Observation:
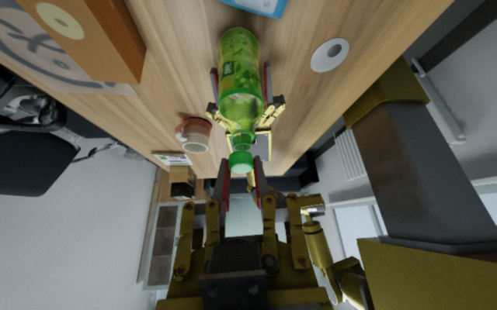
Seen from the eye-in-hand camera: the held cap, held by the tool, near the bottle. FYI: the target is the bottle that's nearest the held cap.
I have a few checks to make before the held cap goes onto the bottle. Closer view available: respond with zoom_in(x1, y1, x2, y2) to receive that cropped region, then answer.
zoom_in(180, 90, 280, 190)
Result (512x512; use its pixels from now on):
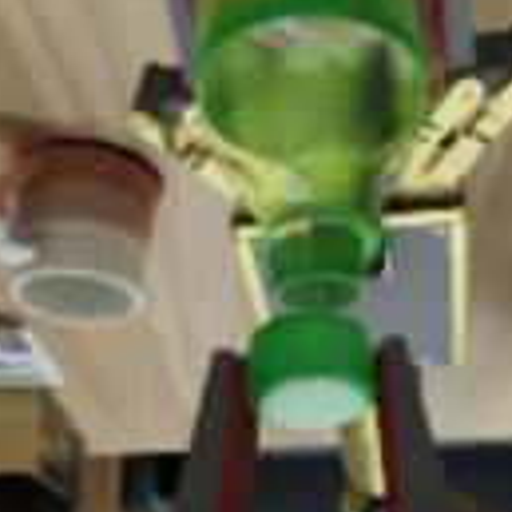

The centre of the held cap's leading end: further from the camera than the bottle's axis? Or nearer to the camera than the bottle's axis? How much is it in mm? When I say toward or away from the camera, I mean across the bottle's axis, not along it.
Can't tell exactly from this view: probably between 9 mm nearer and 2 mm further. A closer look or another angle would help.

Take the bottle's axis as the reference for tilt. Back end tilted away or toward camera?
toward

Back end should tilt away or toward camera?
away

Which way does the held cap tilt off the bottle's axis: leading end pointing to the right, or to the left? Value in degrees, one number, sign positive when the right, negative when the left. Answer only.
0

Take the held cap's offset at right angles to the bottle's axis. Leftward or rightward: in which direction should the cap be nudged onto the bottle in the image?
Rightward

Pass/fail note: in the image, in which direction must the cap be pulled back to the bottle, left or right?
Right

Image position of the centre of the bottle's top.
(320, 295)

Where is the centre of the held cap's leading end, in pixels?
(309, 341)

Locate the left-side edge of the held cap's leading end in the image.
(250, 343)

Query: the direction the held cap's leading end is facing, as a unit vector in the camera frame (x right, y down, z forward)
[-0.06, -0.86, 0.51]

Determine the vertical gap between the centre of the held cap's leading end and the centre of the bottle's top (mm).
13 mm

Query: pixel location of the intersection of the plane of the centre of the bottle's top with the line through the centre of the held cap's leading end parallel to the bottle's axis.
(307, 290)

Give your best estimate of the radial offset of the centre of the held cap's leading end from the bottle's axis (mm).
4 mm

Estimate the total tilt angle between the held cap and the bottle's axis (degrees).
9°
